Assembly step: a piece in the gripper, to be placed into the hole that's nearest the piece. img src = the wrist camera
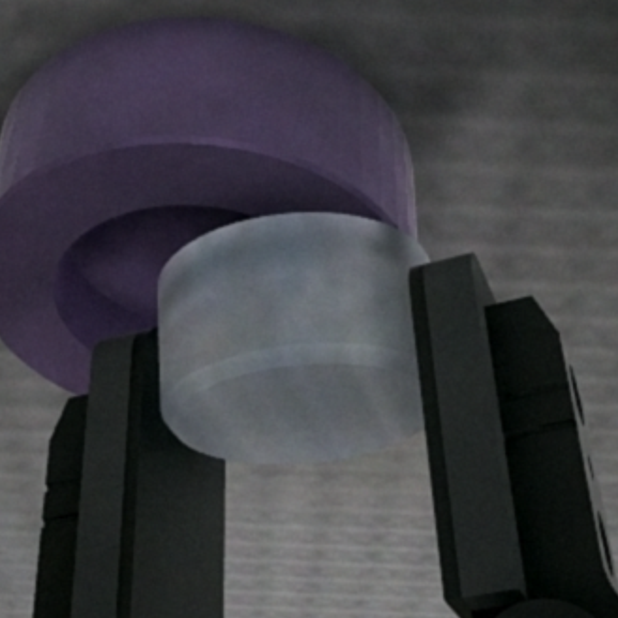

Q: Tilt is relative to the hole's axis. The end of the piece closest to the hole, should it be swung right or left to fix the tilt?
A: It should be swung right.
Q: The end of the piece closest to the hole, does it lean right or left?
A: It leans left.
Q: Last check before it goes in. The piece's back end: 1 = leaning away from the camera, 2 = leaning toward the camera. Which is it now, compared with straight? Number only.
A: 1
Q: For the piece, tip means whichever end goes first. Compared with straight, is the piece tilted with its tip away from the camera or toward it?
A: It's tilted with its tip toward the camera.
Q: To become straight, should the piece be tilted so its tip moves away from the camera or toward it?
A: It should be tilted so its tip moves away from the camera.
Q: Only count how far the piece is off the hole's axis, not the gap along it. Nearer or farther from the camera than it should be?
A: nearer
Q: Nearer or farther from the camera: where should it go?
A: farther
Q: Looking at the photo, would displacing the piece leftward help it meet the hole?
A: Yes
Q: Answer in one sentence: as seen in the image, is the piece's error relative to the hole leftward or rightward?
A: Its error is rightward.
